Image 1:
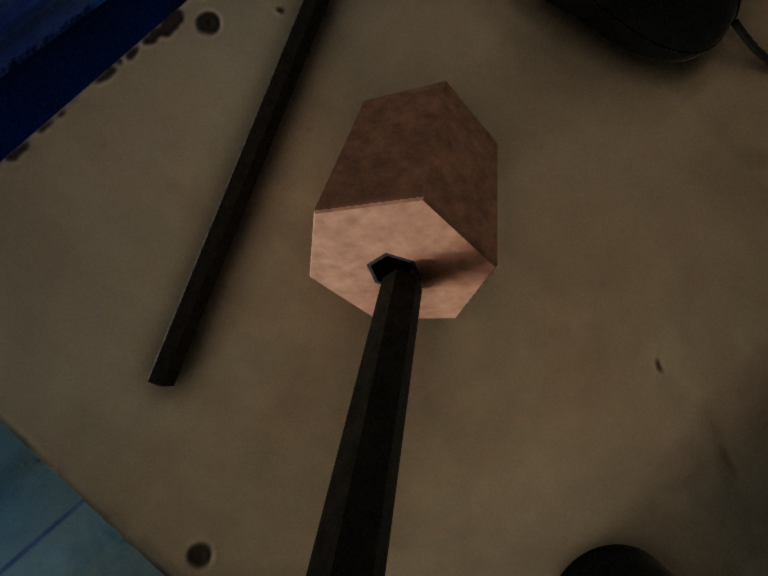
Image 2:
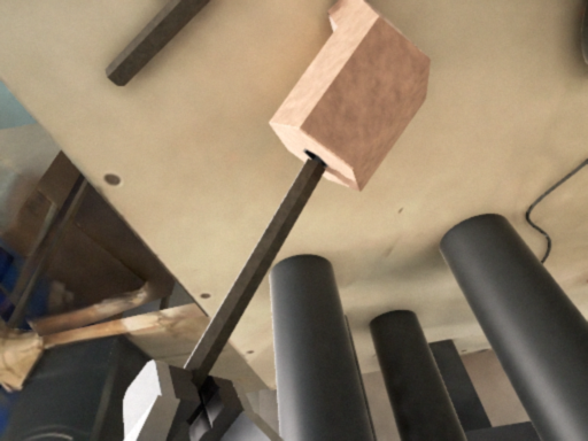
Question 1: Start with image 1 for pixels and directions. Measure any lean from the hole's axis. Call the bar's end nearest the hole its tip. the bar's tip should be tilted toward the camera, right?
yes

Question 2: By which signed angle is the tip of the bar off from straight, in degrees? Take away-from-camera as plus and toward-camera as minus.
+10°

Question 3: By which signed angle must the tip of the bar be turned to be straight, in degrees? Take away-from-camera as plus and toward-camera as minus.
-10°

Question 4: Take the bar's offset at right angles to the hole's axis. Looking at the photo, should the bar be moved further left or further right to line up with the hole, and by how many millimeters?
Further left, 3 mm

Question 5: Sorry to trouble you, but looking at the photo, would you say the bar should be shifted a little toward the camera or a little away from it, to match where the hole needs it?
toward
